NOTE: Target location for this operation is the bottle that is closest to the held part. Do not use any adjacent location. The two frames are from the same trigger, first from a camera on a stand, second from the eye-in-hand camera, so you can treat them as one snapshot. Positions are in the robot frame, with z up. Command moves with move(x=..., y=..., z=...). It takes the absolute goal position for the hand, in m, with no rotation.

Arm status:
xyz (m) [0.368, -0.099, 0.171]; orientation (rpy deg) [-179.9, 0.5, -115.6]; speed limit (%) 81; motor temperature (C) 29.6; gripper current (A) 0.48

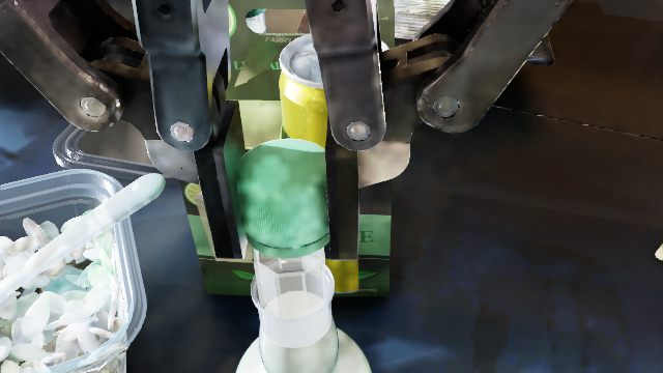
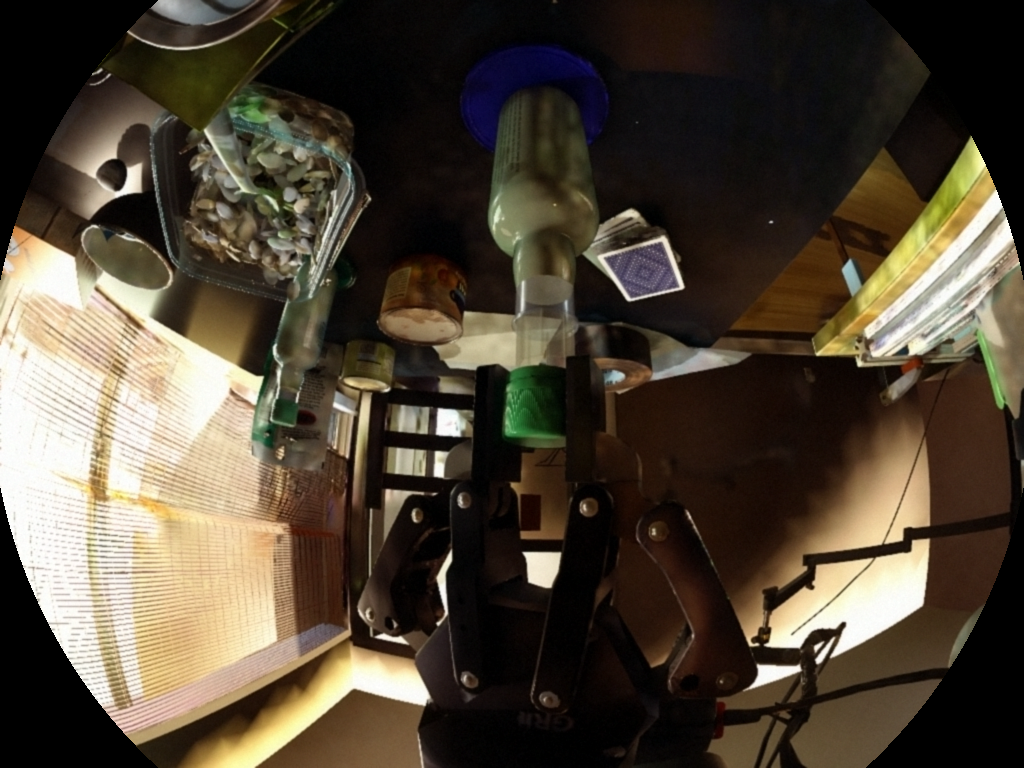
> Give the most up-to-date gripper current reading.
0.48 A
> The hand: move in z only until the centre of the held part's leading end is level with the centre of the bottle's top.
move(x=0.368, y=-0.099, z=0.165)
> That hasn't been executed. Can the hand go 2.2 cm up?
move(x=0.368, y=-0.099, z=0.193)
